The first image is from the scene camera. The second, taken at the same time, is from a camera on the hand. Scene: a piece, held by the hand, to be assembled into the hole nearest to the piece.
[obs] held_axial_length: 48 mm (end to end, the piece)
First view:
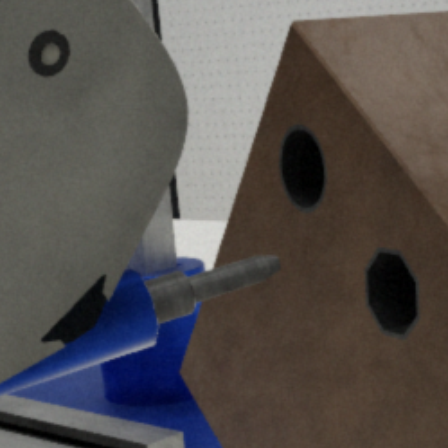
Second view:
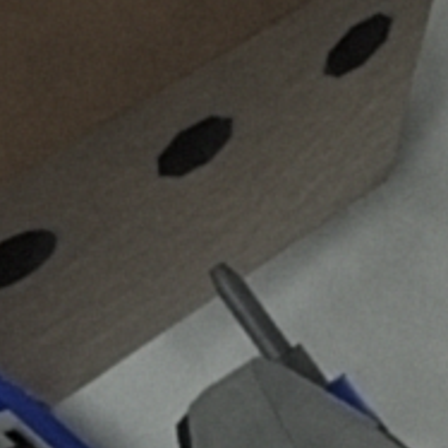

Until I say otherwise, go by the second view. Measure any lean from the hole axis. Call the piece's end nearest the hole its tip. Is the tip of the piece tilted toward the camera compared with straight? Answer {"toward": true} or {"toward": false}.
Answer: {"toward": true}
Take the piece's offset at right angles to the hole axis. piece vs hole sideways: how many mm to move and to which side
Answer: 8 mm, right
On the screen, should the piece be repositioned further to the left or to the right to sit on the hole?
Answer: It should be repositioned further to the right.
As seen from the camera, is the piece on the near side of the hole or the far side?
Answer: near
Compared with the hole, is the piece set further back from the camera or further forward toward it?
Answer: Further forward
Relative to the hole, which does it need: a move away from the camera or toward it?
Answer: away
